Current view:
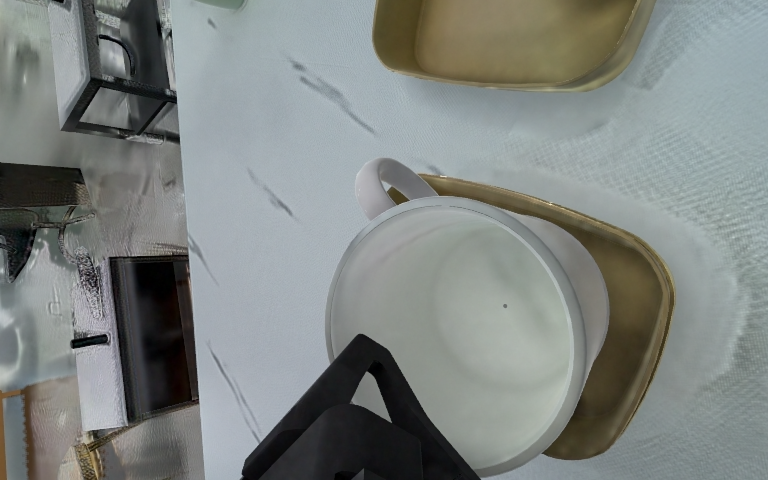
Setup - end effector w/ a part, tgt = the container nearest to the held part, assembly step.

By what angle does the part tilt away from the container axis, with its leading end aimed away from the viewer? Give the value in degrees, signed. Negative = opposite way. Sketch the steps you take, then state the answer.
If it were straight, the part would be seen about 27° from end-on
It's seen about 16° from end-on
Its back end leans 27 - 16 = 11° toward the viewer, so its leading end points away from the viewer
Answer: 11
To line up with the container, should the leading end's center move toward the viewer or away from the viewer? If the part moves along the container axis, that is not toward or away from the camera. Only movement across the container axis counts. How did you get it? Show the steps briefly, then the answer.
Leading end at (509, 304), container at (476, 299)
Gap along the axis ≈ 14.6 mm
Pushed straight in, it lands at (523, 301)
Its miss has a component of 45.3 px toward the viewer
Scale that way ≈ 1.73 px/mm
Offset = 45.3 / 1.73 = 26.2 mm
Answer: away
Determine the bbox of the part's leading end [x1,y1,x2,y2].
[427, 214, 609, 395]
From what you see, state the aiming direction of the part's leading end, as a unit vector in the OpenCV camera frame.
[0.49, 0.01, 0.87]
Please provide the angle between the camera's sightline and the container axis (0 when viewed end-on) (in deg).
31
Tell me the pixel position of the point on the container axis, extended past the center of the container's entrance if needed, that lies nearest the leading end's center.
(461, 302)
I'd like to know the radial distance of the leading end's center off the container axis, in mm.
26.8
